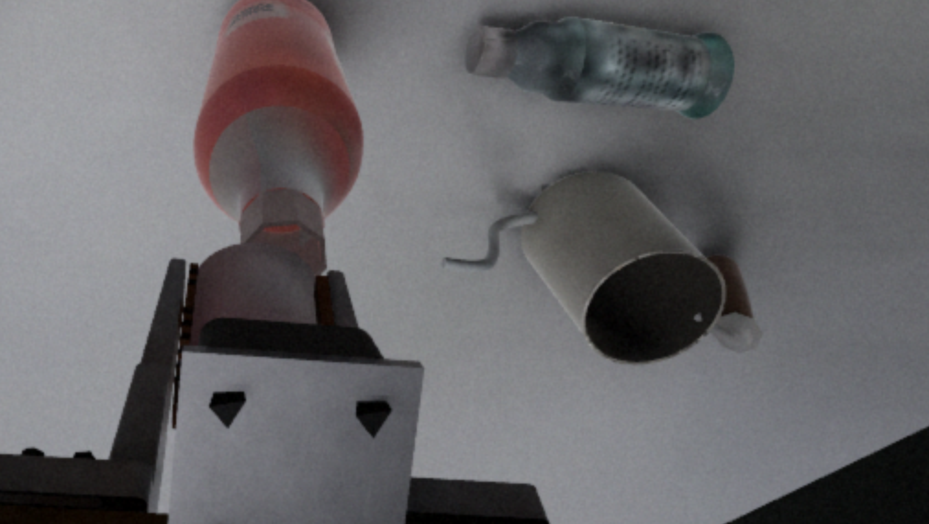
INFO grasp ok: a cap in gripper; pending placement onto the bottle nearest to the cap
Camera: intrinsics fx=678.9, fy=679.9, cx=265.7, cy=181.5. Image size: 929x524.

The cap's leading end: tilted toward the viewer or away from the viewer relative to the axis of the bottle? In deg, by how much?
Toward, 8 degrees
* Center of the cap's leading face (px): (254, 291)
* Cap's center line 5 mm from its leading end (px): (254, 305)
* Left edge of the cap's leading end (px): (191, 293)
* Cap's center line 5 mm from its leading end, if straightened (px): (254, 303)
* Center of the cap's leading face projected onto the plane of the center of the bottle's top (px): (254, 258)
